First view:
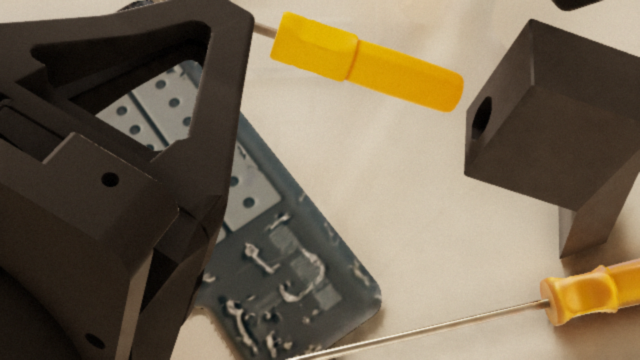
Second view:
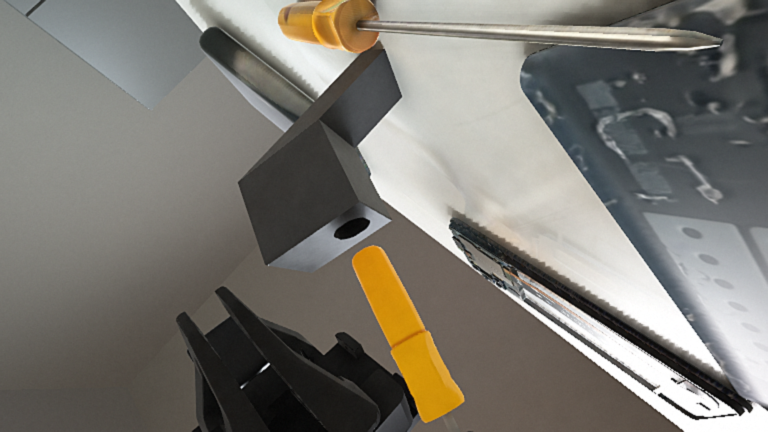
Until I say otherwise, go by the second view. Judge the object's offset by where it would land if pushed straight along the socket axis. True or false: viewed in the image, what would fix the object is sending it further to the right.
False

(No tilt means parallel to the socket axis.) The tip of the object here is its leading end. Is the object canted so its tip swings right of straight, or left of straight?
Left

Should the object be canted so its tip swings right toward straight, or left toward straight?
Right

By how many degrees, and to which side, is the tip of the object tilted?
2° to the left

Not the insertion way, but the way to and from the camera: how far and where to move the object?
4.7 mm closer to the camera
